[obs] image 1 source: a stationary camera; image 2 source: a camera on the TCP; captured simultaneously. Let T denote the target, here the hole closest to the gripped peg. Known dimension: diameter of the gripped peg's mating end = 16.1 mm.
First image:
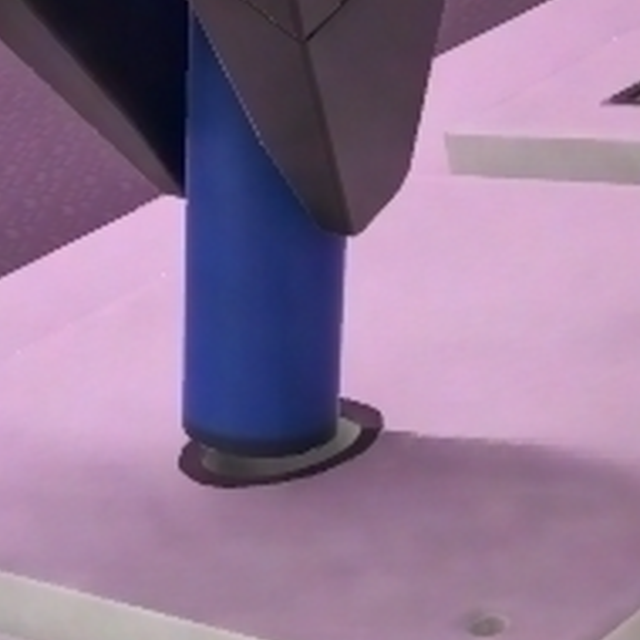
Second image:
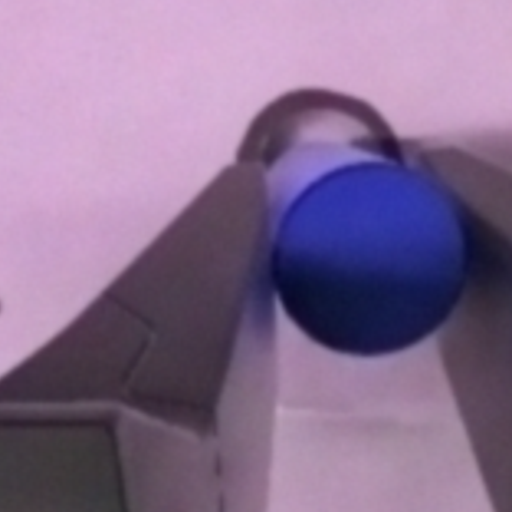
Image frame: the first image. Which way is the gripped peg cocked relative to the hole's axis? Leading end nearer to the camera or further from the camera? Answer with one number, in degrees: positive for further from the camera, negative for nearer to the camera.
0.6
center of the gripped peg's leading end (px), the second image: [321, 204]

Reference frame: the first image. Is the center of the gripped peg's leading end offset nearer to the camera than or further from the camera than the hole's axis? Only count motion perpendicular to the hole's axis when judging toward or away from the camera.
nearer

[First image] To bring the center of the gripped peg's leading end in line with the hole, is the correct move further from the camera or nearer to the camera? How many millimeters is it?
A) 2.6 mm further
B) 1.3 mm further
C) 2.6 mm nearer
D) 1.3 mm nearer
A
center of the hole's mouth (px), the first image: [279, 441]
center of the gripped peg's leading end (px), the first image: [259, 430]
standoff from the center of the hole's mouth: 2.8 mm
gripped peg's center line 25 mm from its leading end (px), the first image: [266, 196]

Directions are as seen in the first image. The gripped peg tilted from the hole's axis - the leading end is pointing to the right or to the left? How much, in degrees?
left, 13.2°
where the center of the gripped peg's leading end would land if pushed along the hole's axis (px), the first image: [264, 454]
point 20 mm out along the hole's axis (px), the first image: [240, 263]
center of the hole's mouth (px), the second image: [319, 175]
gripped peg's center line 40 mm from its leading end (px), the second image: [357, 246]
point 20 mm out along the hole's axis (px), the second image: [302, 214]
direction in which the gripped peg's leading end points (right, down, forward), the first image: [0.01, 0.93, 0.37]
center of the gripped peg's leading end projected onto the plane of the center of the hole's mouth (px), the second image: [323, 198]

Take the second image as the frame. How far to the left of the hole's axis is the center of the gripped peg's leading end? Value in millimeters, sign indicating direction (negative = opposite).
-0.6
